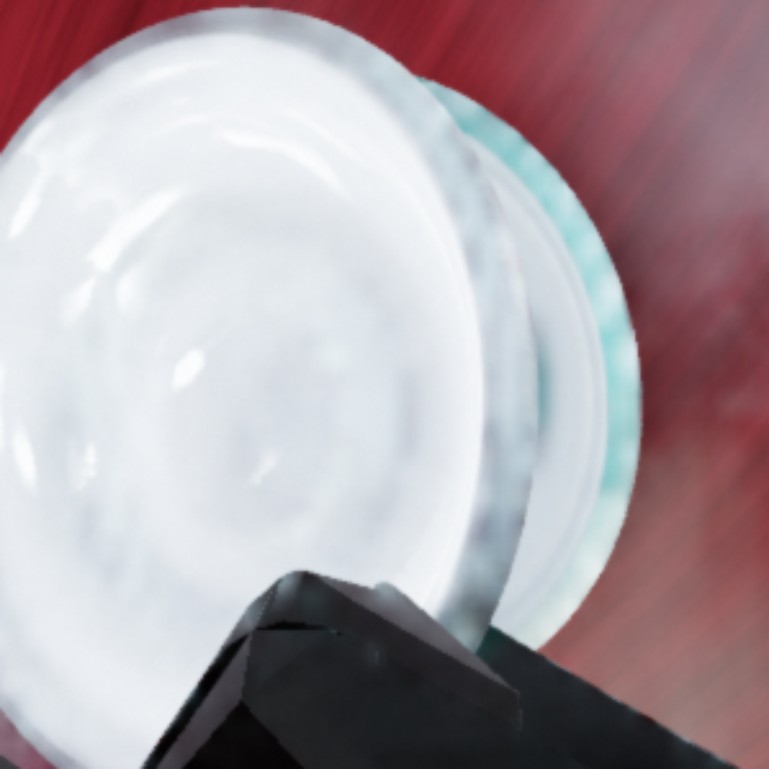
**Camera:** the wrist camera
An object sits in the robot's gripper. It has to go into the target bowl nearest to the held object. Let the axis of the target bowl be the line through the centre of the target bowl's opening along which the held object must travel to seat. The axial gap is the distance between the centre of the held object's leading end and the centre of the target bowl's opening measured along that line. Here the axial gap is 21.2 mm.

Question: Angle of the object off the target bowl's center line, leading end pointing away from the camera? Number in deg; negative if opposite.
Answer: +5

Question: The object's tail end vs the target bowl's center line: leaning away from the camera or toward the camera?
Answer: toward

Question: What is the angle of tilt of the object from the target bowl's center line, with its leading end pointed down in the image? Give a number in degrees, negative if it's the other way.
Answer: +11
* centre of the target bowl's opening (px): (295,401)
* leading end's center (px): (242,417)
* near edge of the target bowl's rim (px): (598,327)
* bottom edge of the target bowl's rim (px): (364,685)
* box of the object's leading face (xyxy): [110, 221, 427, 618]
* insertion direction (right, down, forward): [0.60, -0.16, 0.78]
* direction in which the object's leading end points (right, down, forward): [0.58, 0.05, 0.82]
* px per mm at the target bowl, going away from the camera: 2.8
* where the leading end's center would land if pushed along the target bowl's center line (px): (291,405)
